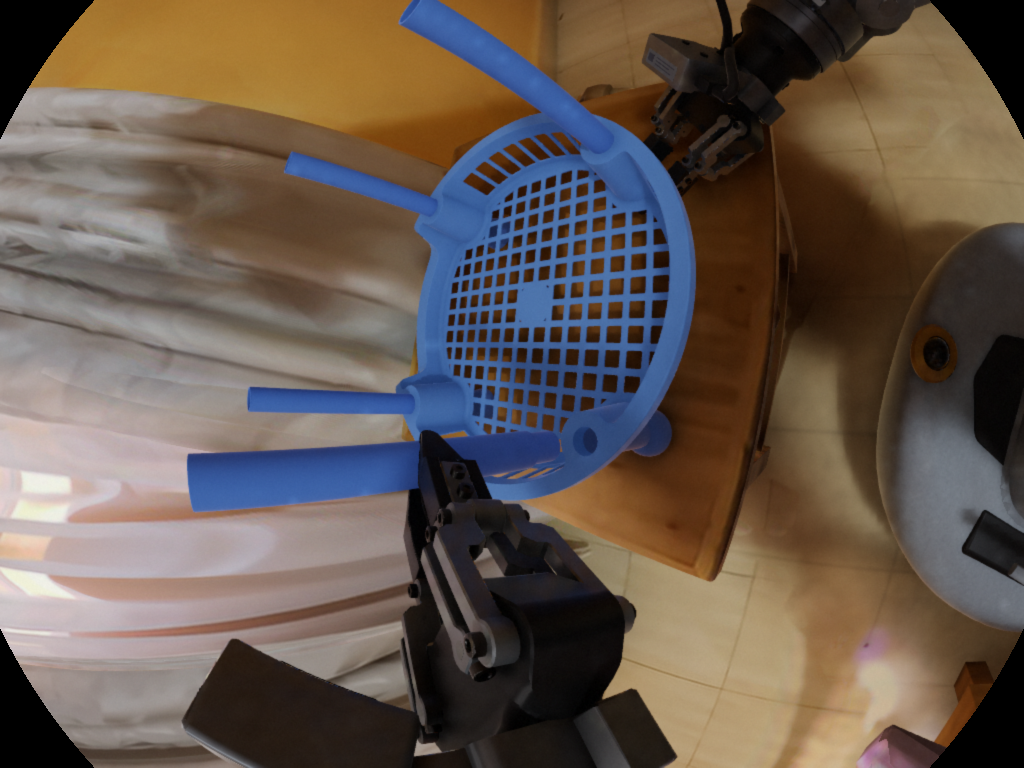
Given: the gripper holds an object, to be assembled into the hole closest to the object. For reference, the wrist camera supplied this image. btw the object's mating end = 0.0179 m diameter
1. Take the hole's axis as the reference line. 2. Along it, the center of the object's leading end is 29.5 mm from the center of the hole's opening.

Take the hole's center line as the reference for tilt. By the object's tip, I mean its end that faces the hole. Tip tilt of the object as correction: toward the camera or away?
As correction, the tip should be tilted 4° away from the camera.
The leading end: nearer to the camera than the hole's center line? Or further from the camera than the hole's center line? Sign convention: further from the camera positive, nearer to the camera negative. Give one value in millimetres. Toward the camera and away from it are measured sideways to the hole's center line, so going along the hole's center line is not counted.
5.1
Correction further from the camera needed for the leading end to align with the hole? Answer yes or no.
No
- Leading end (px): [549, 445]
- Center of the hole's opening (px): [584, 441]
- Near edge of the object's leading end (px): [561, 444]
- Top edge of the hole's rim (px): [583, 426]
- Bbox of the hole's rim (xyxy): [573, 426, 597, 455]
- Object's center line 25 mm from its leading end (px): [518, 450]
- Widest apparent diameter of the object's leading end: 31 px
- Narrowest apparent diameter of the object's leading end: 22 px
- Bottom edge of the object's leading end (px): [551, 461]
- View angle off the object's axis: 43°
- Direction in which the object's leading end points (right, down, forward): [0.74, 0.01, 0.67]
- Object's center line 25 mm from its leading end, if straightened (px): [520, 449]
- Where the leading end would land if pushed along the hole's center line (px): [578, 442]
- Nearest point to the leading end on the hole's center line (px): [556, 444]
